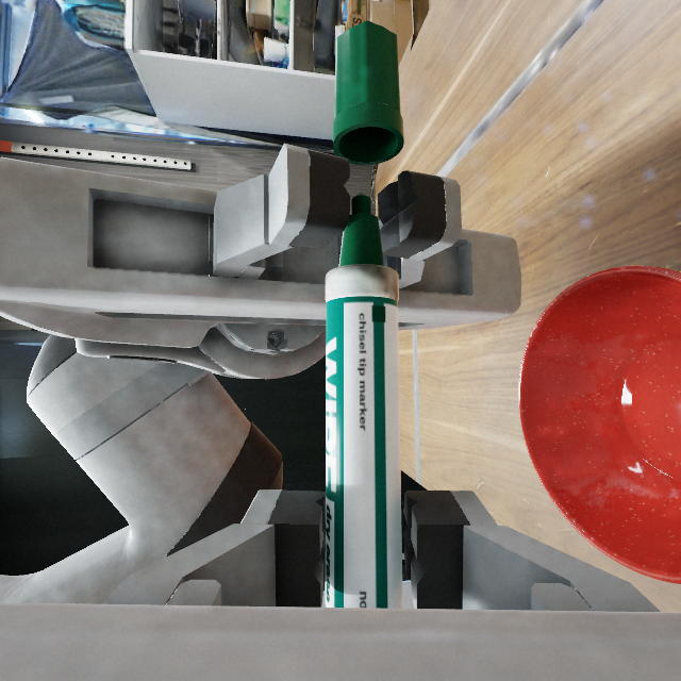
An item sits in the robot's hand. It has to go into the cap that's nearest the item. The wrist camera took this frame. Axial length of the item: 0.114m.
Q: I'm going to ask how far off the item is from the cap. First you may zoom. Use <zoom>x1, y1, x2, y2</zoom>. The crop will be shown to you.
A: <zoom>150, 30, 480, 360</zoom>
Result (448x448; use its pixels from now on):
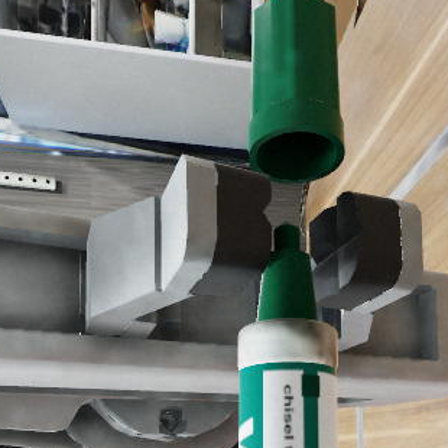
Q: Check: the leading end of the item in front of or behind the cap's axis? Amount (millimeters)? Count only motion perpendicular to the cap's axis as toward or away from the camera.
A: In front, 3.3 mm
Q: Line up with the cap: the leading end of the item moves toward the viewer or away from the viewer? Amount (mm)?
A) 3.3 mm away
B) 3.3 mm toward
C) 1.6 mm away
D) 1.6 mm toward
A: A
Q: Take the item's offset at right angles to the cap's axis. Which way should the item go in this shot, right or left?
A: It should go right.
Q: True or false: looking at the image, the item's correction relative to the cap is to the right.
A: True
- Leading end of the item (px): [286, 220]
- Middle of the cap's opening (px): [296, 157]
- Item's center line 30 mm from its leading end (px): [287, 389]
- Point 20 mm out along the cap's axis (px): [298, 263]
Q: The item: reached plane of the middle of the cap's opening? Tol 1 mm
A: No
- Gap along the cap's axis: 13.4 mm
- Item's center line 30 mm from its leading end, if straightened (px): [290, 389]
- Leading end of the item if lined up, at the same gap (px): [297, 228]
